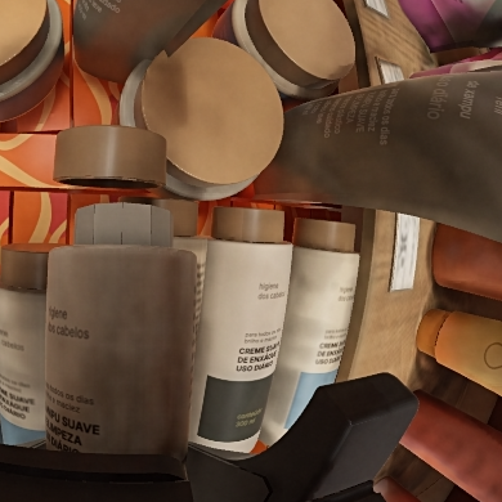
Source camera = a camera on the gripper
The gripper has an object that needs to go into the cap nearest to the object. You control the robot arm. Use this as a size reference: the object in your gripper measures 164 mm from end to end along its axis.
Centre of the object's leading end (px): [123, 215]
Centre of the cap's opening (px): [109, 184]
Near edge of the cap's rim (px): [108, 178]
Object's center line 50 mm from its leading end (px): [120, 340]
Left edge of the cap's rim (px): [58, 182]
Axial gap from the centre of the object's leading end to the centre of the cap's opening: 12 mm
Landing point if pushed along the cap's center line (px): [125, 184]
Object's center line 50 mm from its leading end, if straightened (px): [117, 333]

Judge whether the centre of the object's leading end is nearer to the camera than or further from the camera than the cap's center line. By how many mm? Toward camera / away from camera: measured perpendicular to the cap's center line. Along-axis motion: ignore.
Can't tell exactly from this view: probably between 14 mm nearer and 9 mm further. I'd look again from closer, or from another side.

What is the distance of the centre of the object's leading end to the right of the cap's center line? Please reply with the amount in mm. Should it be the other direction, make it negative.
6

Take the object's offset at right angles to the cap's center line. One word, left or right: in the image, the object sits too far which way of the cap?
right

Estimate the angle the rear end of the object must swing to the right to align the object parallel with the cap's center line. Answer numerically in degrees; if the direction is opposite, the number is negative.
-1

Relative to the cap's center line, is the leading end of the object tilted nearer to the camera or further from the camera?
Further

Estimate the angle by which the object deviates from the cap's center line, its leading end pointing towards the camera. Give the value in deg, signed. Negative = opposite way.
-13
